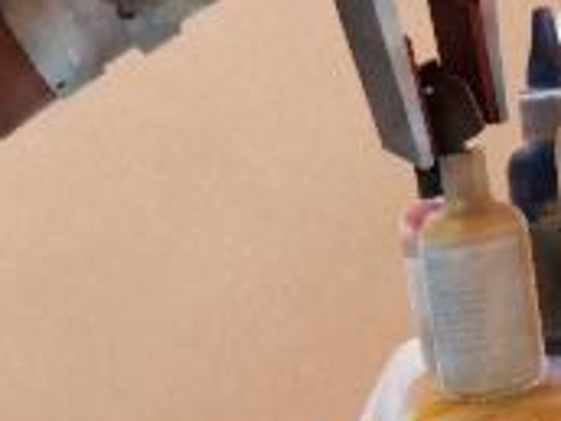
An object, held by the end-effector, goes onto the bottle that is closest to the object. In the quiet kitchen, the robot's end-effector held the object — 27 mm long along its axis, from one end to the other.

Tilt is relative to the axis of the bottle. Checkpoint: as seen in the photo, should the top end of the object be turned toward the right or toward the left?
right
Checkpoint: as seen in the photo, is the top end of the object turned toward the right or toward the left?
left
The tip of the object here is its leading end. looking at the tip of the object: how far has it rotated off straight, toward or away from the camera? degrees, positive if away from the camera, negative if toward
+6°
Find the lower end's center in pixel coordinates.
(457, 140)
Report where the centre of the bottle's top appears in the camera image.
(461, 151)
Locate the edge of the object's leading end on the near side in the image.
(458, 146)
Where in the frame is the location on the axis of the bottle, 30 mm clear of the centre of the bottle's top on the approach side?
(449, 57)
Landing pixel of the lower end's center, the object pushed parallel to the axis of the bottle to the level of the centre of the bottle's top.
(458, 151)
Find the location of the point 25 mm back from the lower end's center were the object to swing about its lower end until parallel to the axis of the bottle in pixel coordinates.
(447, 61)
